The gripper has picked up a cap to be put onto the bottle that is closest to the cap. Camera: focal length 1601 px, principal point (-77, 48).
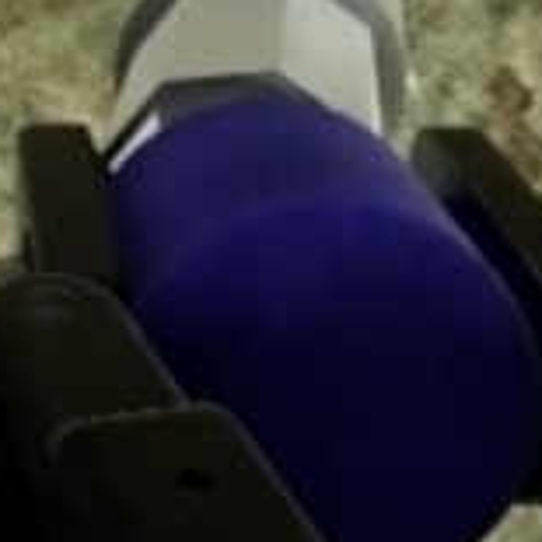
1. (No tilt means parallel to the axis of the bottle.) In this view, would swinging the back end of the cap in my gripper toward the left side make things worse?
No

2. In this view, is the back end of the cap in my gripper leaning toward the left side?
No

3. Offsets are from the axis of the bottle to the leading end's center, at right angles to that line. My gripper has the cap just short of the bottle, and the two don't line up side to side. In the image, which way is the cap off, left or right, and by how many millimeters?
Right, 2.9 mm

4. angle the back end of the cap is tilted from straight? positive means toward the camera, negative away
+7°

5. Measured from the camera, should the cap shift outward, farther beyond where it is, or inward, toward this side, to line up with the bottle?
Inward
